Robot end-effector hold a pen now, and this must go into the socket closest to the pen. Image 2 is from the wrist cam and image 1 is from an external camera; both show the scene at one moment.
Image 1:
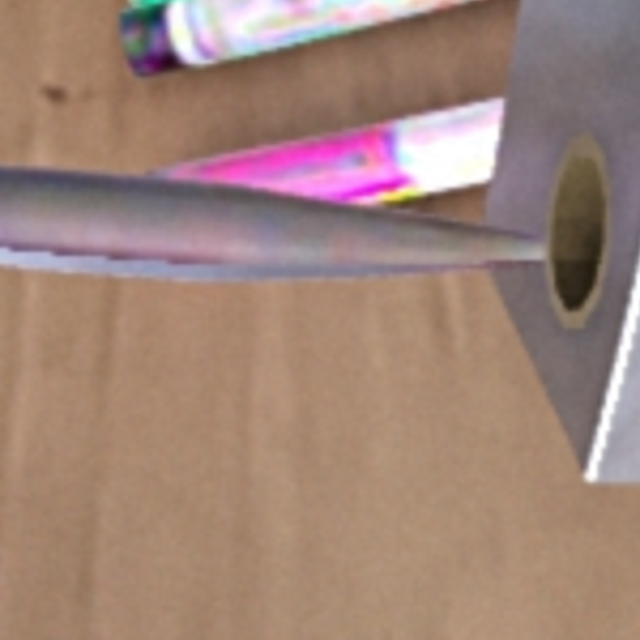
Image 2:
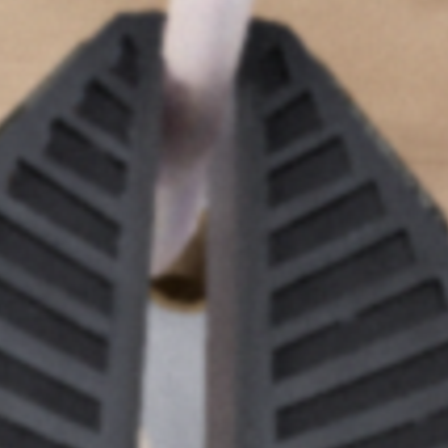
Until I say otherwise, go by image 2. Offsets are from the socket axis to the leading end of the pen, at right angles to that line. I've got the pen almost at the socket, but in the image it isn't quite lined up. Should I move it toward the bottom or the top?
top

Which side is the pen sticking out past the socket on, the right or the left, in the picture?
left

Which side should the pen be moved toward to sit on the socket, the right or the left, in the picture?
right
